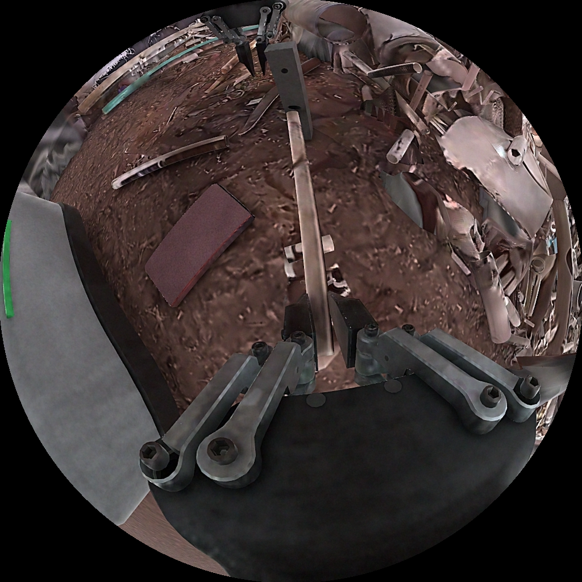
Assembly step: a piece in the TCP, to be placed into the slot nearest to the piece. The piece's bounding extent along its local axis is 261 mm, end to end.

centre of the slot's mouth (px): [294, 107]
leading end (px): [292, 112]
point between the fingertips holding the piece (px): [316, 295]
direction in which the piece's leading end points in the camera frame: [-0.07, -0.97, 0.22]
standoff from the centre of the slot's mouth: 11.3 mm
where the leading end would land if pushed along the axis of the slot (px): [293, 107]

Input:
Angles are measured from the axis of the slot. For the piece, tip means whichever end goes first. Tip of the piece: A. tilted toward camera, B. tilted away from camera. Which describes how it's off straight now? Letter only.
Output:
B

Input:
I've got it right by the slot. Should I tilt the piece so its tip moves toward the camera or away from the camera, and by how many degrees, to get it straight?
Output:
Tip toward the camera, 16°

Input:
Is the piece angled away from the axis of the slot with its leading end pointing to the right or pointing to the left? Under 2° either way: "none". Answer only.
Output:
left

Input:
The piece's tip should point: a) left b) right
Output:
b
